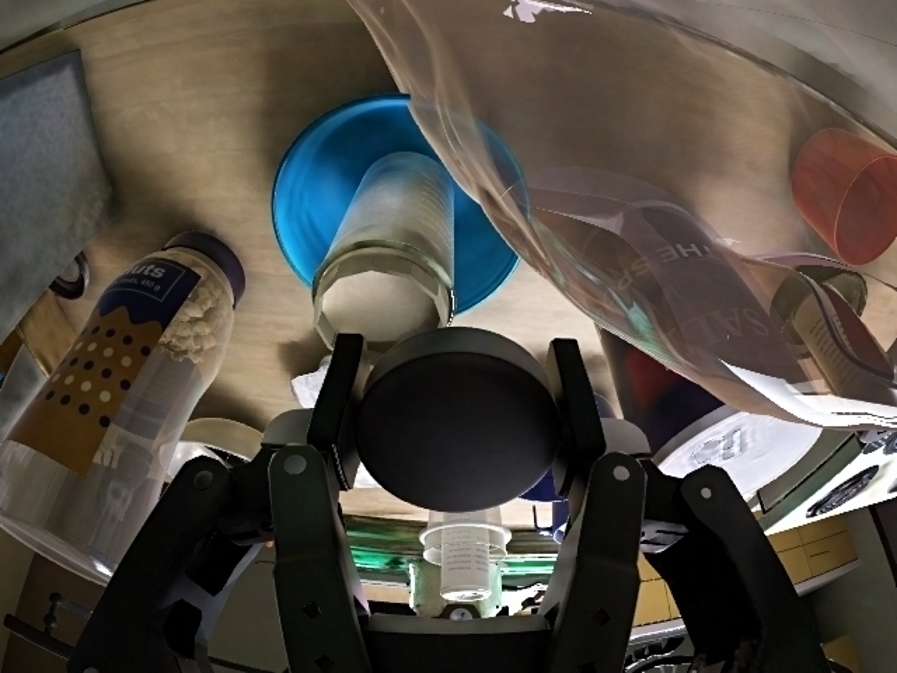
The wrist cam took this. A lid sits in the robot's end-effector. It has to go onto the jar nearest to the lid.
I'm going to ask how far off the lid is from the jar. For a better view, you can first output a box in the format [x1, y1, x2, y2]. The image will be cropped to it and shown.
[110, 130, 620, 640]
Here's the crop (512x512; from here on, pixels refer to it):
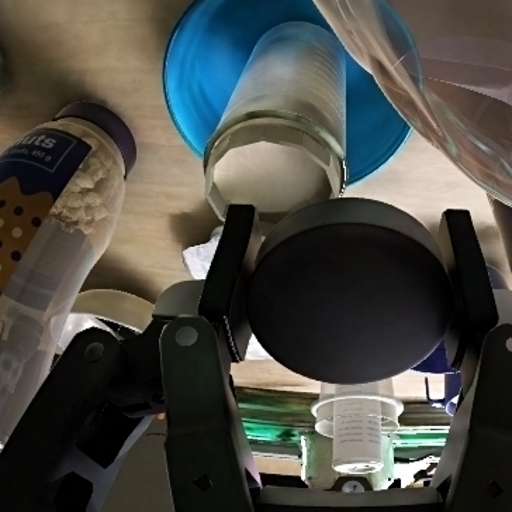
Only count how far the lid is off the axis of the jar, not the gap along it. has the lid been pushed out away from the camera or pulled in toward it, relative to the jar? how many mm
pulled in toward the camera, 3 mm
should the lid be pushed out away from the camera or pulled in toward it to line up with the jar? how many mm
pushed out away from the camera, 3 mm
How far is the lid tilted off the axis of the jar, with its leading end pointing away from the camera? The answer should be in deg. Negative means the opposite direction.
17.6
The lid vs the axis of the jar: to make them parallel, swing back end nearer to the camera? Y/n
no
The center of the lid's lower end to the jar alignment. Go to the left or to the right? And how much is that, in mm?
left, 25 mm
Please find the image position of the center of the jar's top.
(270, 194)
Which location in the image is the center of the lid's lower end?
(349, 285)
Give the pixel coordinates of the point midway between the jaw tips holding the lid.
(349, 223)
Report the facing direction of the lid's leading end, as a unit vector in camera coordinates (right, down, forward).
[0.01, -0.43, 0.91]
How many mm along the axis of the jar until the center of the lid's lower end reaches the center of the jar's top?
36 mm
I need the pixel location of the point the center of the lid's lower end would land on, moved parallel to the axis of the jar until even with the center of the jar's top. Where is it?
(349, 194)
